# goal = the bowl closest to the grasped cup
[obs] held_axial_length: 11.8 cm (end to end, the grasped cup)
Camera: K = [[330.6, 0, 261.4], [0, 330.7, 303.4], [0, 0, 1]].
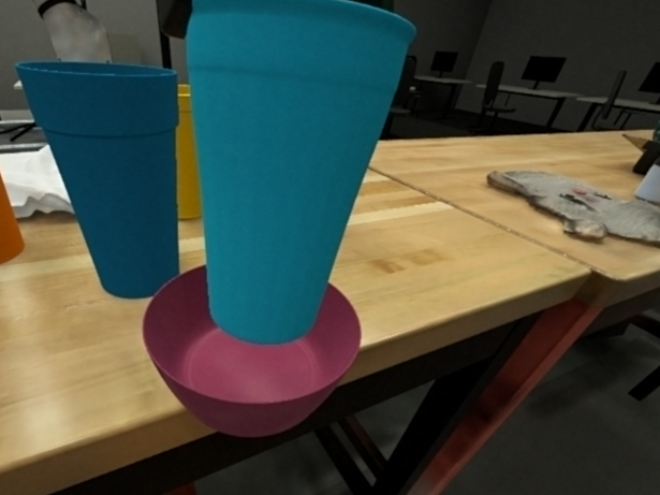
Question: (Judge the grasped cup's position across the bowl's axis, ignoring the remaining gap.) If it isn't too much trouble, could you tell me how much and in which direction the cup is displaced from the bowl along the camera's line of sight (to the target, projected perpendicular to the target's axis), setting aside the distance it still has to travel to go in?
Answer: 10 mm toward the camera

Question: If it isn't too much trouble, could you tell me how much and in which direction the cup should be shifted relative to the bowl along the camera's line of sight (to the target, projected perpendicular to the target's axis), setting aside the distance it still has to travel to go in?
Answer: 10 mm away from the camera

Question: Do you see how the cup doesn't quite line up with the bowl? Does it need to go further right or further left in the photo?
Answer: It needs to go further left.

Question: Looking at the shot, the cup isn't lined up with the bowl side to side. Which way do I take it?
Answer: Left

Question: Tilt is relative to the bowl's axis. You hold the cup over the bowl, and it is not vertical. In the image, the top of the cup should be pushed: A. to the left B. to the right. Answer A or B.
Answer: A

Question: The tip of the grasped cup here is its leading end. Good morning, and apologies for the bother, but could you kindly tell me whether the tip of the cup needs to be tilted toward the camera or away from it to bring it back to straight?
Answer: Away
